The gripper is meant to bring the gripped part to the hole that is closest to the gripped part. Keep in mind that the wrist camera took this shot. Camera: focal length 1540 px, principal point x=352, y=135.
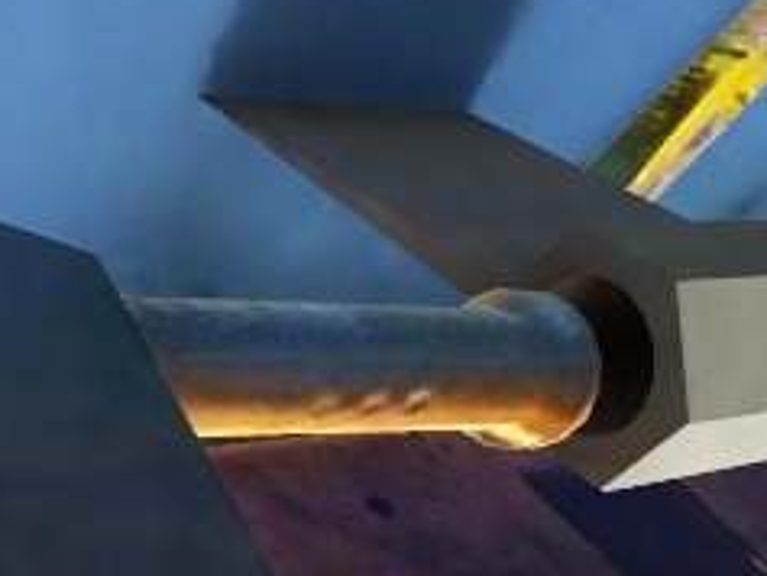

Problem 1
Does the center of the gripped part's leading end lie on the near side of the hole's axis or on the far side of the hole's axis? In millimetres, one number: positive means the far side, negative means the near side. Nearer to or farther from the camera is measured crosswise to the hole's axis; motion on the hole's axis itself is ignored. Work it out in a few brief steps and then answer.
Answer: Leading end at x=536, y=368, hole at x=588, y=355
Gap along the axis ≈ 2.3 mm
Pushed straight in, it lands at x=552, y=366
Its miss has a component of 37.4 px to the far side
Scale that way ≈ 7.92 px/mm
Offset = 37.4 / 7.92 = 4.7 mm
Answer: 4.7

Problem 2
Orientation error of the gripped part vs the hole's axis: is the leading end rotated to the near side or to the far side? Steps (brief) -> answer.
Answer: If it were straight, the gripped part would be seen about 41° from end-on
It's seen about 28° from end-on
Its tail end leans 41 - 28 = 13° to the near side, so its leading end points to the far side
Answer: far side

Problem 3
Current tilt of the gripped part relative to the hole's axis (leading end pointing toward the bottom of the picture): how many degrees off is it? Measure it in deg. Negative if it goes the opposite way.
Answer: 3

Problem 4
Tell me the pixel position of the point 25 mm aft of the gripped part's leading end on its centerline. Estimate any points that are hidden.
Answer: x=397, y=367

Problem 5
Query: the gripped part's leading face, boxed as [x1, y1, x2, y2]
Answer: [470, 291, 607, 446]

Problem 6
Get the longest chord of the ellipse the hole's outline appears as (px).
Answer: 165 px

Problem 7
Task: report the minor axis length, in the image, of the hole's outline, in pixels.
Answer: 126 px

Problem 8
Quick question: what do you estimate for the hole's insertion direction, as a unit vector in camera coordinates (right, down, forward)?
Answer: [0.74, 0.03, 0.67]

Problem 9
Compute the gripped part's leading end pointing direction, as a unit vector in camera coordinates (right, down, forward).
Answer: [0.57, 0.13, 0.81]

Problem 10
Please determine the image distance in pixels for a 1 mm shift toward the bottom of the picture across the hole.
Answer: 10.5
